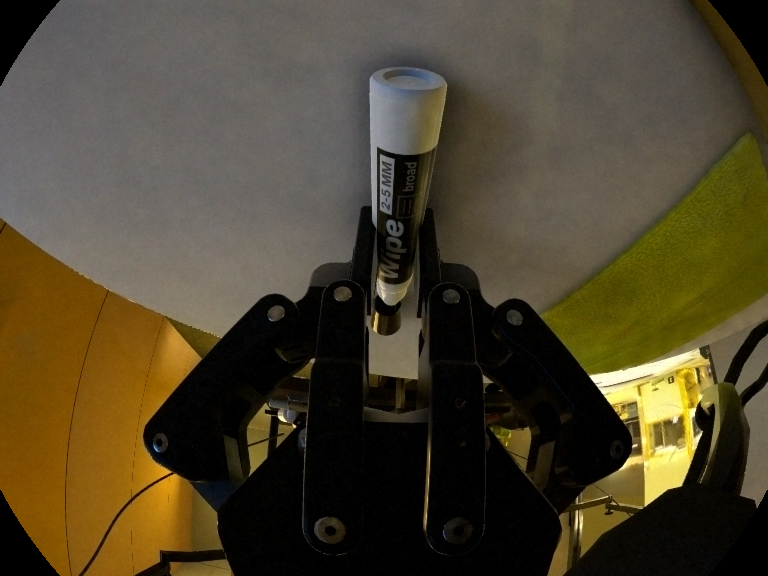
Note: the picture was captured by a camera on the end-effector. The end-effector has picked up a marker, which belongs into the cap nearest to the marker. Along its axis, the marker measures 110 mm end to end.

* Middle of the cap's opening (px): [387, 303]
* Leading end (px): [390, 298]
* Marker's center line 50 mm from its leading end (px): [396, 235]
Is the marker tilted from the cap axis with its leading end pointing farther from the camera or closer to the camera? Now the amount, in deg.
Farther, 1°
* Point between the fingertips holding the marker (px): [396, 225]
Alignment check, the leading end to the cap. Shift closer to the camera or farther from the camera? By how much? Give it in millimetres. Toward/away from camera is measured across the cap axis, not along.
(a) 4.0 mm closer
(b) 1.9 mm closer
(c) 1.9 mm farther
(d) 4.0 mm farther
c
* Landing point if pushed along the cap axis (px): [390, 307]
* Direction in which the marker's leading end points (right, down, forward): [-0.02, 0.50, 0.87]
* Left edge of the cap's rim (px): [373, 302]
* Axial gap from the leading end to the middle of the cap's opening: 9.4 mm
